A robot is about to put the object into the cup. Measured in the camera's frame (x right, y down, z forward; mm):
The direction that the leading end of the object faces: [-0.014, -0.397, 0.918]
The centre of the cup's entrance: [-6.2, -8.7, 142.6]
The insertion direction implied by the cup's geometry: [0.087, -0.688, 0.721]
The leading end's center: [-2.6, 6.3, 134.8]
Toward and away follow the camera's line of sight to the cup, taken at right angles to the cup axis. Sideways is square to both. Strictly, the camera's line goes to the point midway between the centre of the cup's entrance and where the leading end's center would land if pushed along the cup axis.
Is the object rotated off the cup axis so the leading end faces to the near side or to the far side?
far side

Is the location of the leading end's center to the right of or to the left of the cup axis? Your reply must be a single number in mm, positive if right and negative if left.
6

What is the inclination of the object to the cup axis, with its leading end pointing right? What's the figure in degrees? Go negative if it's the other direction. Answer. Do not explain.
-2.7

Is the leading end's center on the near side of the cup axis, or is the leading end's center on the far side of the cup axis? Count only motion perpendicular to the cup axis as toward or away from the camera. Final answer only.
far side
